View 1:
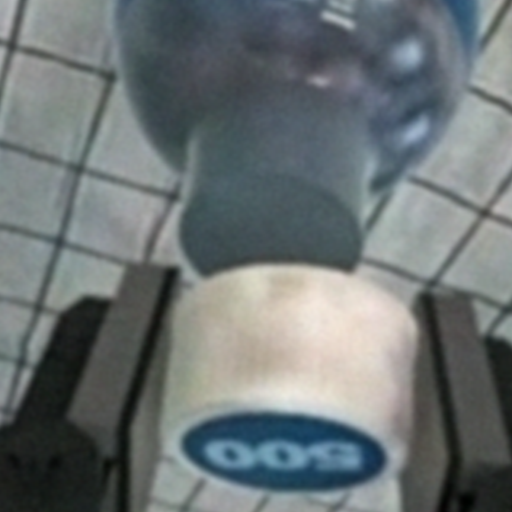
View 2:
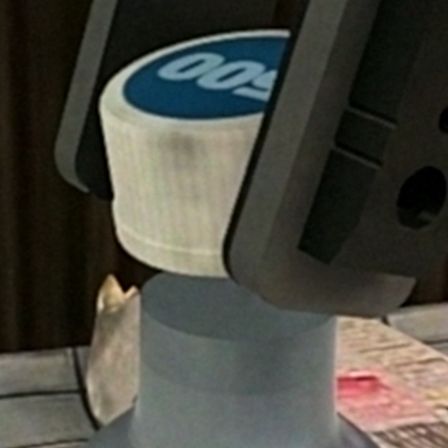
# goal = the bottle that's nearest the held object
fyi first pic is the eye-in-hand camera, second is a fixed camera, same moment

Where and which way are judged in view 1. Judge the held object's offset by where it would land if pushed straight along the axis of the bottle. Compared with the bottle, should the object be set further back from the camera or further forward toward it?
Further forward
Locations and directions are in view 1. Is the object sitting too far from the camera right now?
Yes
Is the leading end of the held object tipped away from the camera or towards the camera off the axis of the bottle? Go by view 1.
towards
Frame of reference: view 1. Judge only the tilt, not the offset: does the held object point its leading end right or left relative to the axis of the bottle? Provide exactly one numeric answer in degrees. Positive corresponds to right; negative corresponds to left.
-1
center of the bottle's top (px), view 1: [270, 241]
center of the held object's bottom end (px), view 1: [294, 331]
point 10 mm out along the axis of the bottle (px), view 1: [264, 297]
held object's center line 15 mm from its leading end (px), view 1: [285, 440]
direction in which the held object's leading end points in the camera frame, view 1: [0.10, -0.84, 0.54]
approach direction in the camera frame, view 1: [0.10, -0.73, 0.67]
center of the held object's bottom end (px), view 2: [247, 211]
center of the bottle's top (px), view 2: [238, 297]
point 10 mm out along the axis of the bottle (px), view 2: [240, 222]
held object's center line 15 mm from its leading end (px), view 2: [234, 92]
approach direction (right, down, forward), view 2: [0.02, 0.90, 0.43]
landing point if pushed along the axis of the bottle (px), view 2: [244, 313]
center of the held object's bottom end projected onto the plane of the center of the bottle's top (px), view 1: [301, 256]
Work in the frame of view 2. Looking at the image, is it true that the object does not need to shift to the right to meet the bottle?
Yes
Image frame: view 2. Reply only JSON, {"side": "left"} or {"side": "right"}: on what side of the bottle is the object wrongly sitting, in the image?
{"side": "right"}
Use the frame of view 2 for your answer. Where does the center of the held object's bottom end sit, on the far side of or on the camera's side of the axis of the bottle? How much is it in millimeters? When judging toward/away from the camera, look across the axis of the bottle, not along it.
camera's side, 4.8 mm
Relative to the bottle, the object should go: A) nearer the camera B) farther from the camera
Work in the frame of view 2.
B
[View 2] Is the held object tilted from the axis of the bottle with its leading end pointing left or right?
right
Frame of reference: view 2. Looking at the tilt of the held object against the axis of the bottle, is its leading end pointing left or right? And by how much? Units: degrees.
right, 7 degrees
